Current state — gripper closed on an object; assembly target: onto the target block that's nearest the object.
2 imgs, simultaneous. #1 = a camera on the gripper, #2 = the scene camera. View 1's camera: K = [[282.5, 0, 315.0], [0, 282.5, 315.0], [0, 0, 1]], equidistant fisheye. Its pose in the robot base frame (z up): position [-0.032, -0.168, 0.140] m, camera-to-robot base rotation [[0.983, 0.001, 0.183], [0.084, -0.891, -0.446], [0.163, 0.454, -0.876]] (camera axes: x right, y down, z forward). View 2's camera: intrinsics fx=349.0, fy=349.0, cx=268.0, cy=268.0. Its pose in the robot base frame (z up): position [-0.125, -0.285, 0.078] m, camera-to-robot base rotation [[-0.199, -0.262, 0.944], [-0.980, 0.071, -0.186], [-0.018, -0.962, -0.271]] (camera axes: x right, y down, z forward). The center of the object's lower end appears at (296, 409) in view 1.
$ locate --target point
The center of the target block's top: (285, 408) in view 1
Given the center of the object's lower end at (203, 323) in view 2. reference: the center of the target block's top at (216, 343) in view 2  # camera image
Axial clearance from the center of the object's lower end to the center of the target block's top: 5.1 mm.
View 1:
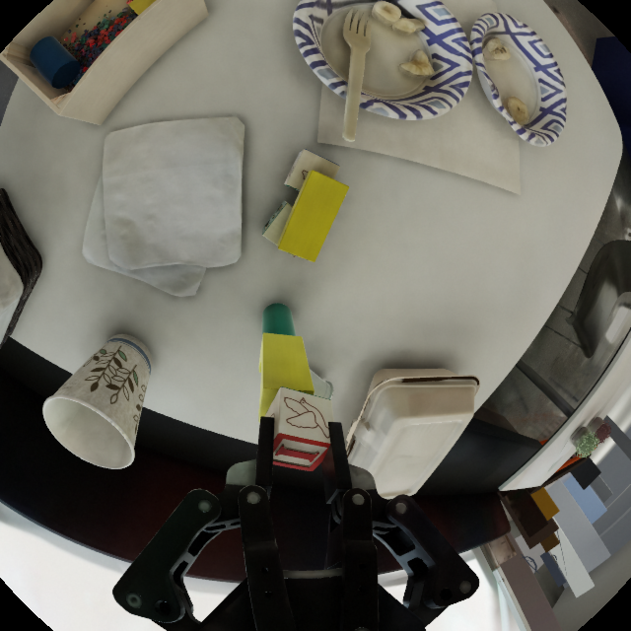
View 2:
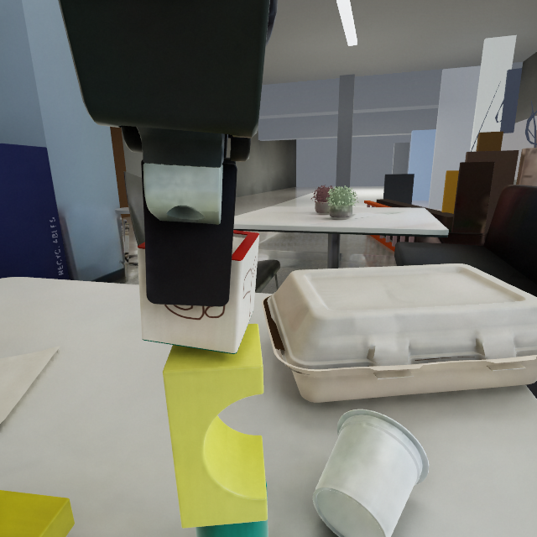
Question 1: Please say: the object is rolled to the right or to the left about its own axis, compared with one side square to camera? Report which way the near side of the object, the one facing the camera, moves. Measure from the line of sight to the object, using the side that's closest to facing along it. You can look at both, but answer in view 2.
left
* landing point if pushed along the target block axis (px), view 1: (295, 403)
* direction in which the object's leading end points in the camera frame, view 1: [-0.05, -0.52, 0.85]
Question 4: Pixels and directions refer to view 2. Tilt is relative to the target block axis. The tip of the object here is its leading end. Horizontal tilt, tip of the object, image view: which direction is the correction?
Right
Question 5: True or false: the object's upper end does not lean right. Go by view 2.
false
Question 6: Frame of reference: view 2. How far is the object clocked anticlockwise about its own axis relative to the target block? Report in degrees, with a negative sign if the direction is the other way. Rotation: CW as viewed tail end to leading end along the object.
-12
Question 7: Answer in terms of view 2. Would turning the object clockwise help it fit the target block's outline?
No.
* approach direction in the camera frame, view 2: [0.02, 0.96, 0.27]
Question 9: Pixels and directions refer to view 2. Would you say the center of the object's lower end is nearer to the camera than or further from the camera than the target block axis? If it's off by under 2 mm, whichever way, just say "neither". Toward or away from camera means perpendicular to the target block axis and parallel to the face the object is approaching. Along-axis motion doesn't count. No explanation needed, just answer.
further
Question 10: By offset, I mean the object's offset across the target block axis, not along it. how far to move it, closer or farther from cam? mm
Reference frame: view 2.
closer, 5.7 mm
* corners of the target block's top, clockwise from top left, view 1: (262, 387), (315, 391), (305, 425), (258, 423)
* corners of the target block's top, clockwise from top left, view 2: (178, 326), (258, 322), (263, 364), (161, 370)
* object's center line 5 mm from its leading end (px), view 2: (203, 310)
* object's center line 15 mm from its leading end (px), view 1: (296, 431)
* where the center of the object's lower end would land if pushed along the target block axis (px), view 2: (204, 336)
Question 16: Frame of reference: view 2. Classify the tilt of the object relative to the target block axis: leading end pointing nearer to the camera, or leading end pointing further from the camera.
further
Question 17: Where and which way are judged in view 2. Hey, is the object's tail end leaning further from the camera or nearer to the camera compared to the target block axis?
nearer
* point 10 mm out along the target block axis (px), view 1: (287, 420)
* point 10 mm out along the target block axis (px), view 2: (214, 315)
